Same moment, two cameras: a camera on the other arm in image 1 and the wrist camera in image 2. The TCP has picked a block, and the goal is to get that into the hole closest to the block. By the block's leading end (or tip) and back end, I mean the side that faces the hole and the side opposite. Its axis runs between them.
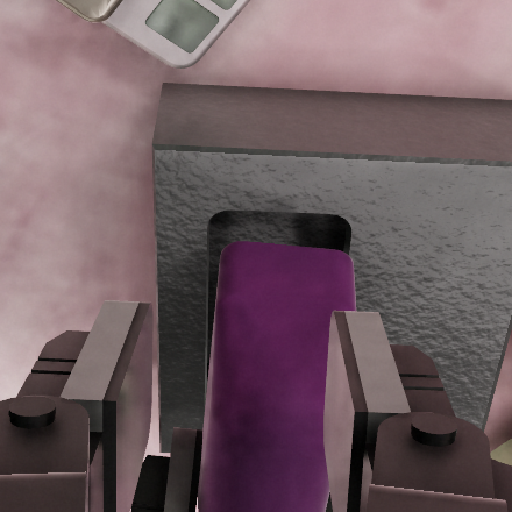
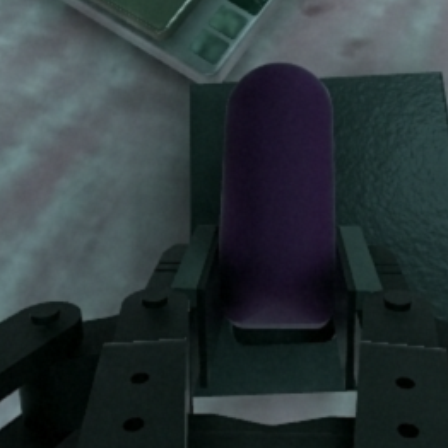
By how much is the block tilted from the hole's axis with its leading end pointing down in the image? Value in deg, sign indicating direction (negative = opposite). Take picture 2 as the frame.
0

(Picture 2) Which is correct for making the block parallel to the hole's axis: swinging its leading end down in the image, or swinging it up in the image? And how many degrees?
0°

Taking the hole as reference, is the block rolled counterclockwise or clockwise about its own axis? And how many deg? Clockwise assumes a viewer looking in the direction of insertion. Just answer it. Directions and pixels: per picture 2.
3° clockwise

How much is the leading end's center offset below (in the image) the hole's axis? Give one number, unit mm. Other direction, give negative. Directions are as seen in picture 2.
-1.8

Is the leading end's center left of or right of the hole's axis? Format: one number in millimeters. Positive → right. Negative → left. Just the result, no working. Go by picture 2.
0.0

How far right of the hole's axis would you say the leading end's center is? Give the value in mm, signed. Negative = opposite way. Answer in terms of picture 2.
0.0

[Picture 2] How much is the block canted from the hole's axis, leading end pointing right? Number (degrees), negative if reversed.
1

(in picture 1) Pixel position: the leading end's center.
(272, 355)

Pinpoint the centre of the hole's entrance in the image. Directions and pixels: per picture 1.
(272, 328)

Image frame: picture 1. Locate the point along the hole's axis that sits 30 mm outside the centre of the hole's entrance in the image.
(271, 427)

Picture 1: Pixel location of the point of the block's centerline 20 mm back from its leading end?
(270, 423)

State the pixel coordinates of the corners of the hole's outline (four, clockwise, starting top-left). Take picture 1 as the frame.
(207, 208), (354, 215), (327, 428), (204, 422)

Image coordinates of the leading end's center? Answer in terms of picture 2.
(279, 211)

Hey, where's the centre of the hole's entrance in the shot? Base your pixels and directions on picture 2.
(279, 225)

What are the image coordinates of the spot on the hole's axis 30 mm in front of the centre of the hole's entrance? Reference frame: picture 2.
(279, 198)

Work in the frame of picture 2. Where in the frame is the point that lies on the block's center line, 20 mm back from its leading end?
(278, 190)

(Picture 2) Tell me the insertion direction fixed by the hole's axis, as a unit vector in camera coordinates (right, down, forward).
[0.04, 0.34, 0.94]

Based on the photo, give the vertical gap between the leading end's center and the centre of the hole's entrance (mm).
10.7

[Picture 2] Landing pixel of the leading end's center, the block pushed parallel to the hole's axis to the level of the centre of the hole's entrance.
(279, 220)

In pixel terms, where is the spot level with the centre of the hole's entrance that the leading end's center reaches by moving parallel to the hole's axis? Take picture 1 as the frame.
(273, 322)
